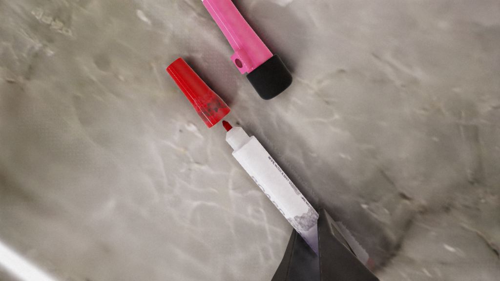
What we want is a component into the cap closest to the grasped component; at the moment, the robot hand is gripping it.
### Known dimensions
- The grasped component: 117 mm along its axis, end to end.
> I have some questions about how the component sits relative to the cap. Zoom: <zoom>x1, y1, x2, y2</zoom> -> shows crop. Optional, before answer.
<zoom>180, 70, 280, 170</zoom>
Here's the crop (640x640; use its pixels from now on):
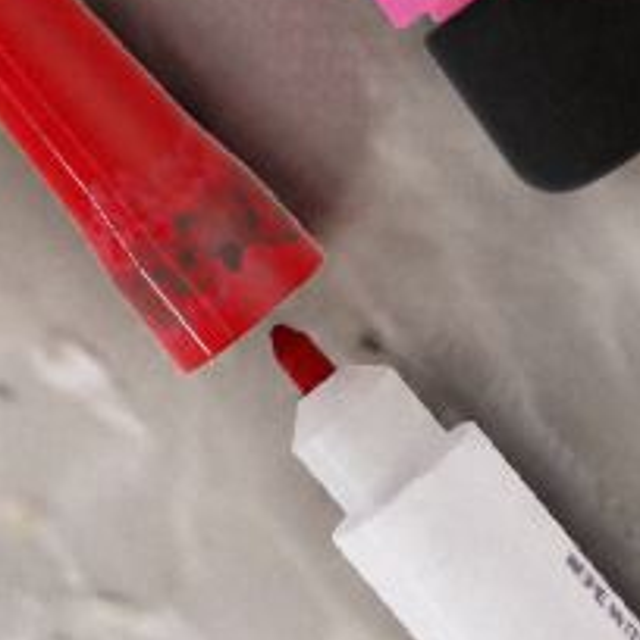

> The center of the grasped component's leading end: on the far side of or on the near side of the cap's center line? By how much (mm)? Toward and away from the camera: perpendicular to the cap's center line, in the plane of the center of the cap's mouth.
Can't tell exactly from this view: probably between 13.0 mm to the near side and 3.0 mm to the far side. I'd look again from closer, or from another side.

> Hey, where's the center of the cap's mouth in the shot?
(256, 316)

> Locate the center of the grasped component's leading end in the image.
(273, 325)

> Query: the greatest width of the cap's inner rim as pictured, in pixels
169 px

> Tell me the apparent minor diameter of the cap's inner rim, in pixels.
11 px

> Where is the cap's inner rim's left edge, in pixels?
(190, 371)

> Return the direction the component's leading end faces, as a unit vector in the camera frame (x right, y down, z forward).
[-0.63, -0.76, -0.13]

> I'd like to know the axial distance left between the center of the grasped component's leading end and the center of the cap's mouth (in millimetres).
1.3 mm

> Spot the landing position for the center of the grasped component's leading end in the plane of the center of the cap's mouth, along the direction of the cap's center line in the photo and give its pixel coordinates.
(262, 312)
